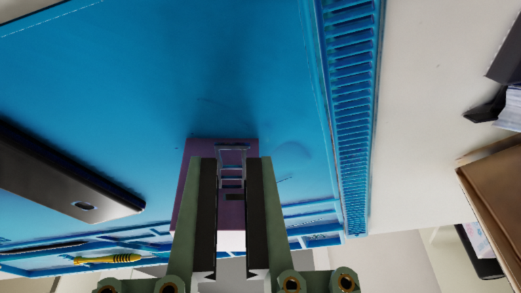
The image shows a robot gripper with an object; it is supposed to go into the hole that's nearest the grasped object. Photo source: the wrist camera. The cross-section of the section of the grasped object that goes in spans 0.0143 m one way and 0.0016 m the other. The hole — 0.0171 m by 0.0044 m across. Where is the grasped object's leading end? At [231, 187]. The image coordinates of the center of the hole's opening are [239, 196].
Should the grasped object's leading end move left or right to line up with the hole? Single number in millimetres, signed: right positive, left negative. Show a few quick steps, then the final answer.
Leading end at [231, 187], hole at [239, 196]
Gap along the axis ≈ 21.6 mm
Pushed straight in, it lands at [233, 204]
Its miss has a component of 6.1 px left
Scale that way ≈ 1.64 px/mm
Offset = 6.1 / 1.64 = 3.7 mm
Answer: 3.7
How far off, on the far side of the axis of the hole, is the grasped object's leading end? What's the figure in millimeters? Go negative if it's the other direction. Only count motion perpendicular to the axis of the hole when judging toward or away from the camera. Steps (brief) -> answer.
Leading end at [231, 187], hole at [239, 196]
Gap along the axis ≈ 21.6 mm
Pushed straight in, it lands at [233, 204]
Its miss has a component of 7.4 px toward the camera
Scale that way ≈ 1.49 px/mm
Offset = 7.4 / 1.49 = 5.0 mm
Answer: -5.0
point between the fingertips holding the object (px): [231, 172]
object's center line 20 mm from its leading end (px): [230, 166]
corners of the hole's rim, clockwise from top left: [225, 193], [252, 193], [252, 200], [224, 200]
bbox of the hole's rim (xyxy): [224, 193, 252, 200]
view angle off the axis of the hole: 27°
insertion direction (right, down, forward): [-0.04, 0.61, 0.79]
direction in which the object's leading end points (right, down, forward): [-0.05, 0.62, 0.78]
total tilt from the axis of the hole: 1°
